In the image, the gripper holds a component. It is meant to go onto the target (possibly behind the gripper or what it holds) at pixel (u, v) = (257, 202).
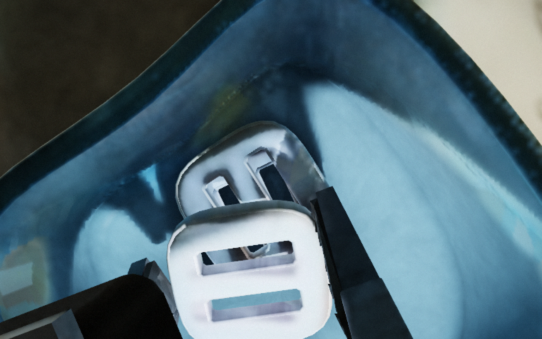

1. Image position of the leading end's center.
[251, 271]

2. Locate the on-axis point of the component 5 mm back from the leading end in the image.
[250, 280]

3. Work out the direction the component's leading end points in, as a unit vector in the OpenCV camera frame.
[0.01, -0.29, 0.96]

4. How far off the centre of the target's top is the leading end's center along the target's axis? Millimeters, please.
Unclear from nearly end-on: roughly 0 to 8 mm. A side view would help.

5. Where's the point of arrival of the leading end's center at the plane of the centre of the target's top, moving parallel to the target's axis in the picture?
[252, 265]

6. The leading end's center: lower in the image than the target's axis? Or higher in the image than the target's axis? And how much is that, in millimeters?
Lower, 17.1 mm

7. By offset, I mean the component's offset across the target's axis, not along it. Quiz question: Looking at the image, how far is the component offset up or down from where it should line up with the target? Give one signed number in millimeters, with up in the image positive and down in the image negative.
-17.1 mm

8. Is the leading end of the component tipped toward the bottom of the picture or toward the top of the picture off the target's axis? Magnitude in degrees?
Up, 13 degrees

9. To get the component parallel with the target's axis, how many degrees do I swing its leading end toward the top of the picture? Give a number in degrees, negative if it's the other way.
-13

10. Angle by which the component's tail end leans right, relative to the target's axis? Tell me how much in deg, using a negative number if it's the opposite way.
-1

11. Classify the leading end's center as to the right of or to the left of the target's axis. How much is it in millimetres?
Left, 1.5 mm

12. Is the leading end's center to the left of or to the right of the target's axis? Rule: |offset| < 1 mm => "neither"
Left
